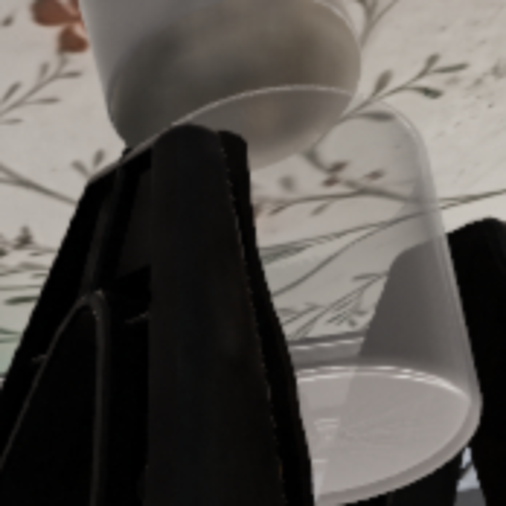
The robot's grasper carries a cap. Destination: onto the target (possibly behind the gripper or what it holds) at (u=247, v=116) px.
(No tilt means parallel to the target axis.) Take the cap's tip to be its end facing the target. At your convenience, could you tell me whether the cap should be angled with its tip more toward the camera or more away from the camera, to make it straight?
Toward
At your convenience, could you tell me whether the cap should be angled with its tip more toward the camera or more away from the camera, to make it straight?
Toward
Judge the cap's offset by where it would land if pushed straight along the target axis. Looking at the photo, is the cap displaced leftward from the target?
No
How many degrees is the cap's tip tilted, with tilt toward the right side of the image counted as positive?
8°
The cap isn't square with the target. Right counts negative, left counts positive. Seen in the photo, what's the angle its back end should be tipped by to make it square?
-8°
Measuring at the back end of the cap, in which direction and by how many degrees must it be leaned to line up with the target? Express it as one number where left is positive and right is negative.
-8°
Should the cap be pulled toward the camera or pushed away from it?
pulled
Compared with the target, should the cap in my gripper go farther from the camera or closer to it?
It should go closer to the camera.
